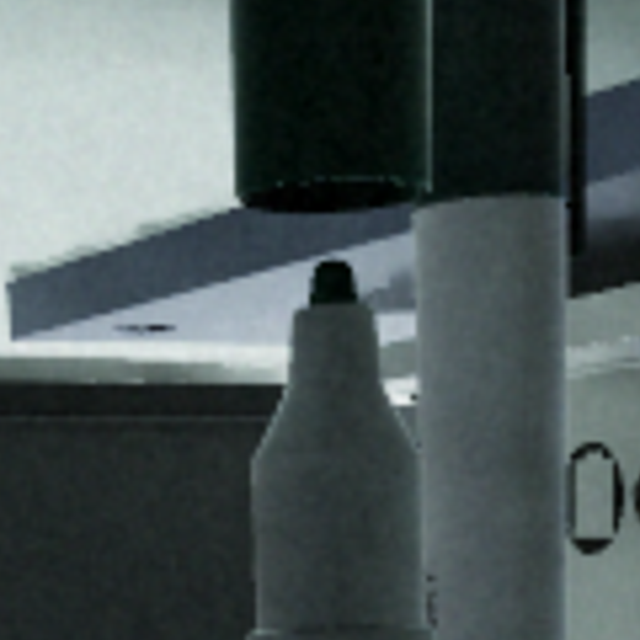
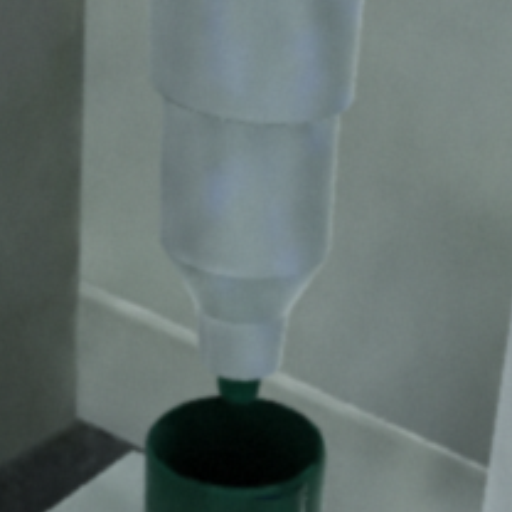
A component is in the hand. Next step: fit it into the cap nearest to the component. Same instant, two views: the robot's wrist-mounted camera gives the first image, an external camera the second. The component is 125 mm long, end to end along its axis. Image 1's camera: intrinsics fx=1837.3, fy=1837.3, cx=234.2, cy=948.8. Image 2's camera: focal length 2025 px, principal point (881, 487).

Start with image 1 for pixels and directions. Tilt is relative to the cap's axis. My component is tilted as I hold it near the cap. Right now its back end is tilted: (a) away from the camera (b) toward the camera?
b
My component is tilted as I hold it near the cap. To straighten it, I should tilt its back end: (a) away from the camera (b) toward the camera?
a
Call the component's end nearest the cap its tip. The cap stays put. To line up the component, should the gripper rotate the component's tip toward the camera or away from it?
Rotate the tip 4° toward the camera.
